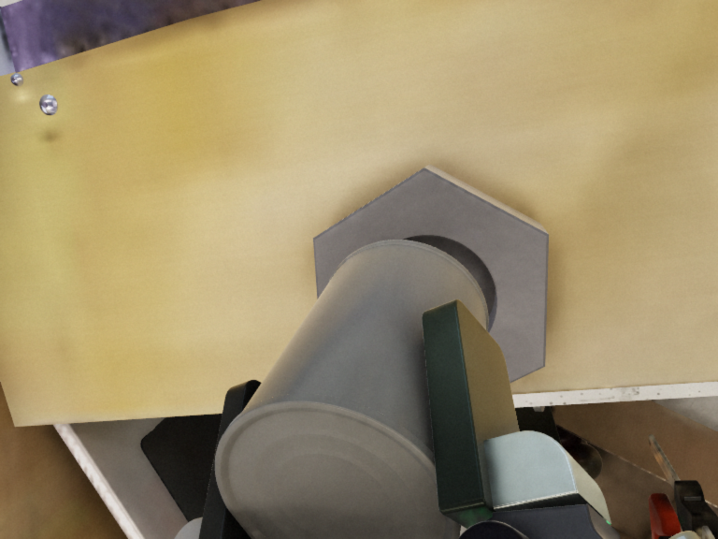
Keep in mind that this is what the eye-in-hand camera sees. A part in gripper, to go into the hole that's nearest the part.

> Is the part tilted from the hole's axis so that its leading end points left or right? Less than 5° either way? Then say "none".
none
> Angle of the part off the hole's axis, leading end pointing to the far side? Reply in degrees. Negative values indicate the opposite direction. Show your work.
Leading end at [404, 314]
50 mm back along its center line: [350, 453]
If it were straight, that would be at [371, 403]
The difference has a component of 59.2 px to the far side
At about 4.94 px/mm, that's 59.2 / 4.94 = 12.0 mm
Its back end leans asin(12.0 / 50) = 14° that way, so its leading end points to the near side
=> -14
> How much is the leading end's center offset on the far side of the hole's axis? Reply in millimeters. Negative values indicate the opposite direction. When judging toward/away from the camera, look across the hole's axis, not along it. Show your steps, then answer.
Leading end at [404, 314], hole at [427, 301]
Gap along the axis ≈ 39.4 mm
Pushed straight in, it lands at [418, 277]
Its miss has a component of 20.3 px to the near side
Scale that way ≈ 2.92 px/mm
Offset = 20.3 / 2.92 = 7.0 mm
=> -7.0
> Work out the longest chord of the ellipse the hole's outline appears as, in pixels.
137 px
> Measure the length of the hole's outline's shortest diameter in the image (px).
129 px
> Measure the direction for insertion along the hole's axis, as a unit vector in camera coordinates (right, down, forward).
[0.19, -0.23, 0.95]
